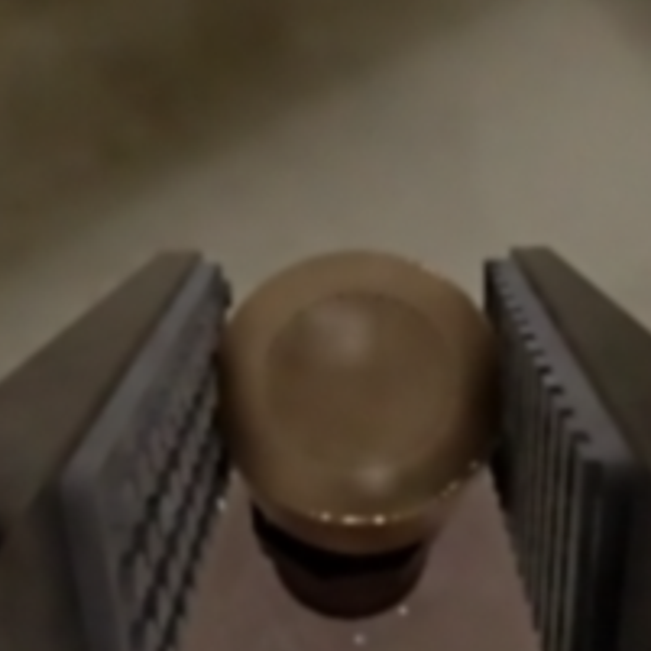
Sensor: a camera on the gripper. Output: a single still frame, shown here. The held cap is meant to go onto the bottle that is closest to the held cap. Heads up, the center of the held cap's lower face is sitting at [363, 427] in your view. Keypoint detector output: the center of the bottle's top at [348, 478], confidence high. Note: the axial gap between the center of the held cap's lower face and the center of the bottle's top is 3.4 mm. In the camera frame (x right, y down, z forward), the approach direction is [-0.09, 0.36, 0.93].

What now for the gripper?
Swing the held cap's rear end 3° away from the viewer, pivoting on its leading end. Shift the held cap 1.8 mm to the left and 4.9 mm toward the viewer. Then guide it straight on.
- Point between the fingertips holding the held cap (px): [361, 358]
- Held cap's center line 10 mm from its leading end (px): [361, 395]
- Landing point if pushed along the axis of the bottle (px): [363, 438]
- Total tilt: 3°
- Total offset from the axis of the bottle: 5.2 mm
